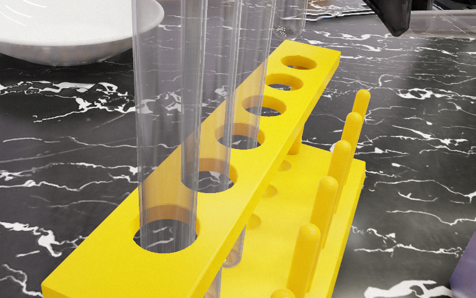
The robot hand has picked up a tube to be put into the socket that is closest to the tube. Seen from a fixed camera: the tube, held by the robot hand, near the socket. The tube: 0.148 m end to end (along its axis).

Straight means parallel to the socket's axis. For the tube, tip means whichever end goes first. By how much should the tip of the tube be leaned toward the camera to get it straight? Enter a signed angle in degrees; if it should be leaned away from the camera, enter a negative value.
5°

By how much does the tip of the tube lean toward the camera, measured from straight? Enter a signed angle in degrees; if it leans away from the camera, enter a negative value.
-5°

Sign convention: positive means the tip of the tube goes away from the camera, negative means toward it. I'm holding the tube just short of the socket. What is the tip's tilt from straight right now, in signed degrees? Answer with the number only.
5

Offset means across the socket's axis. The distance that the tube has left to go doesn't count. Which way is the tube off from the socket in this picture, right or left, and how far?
Right, 6 mm

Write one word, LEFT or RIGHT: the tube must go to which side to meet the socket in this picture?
LEFT

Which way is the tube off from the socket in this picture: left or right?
right
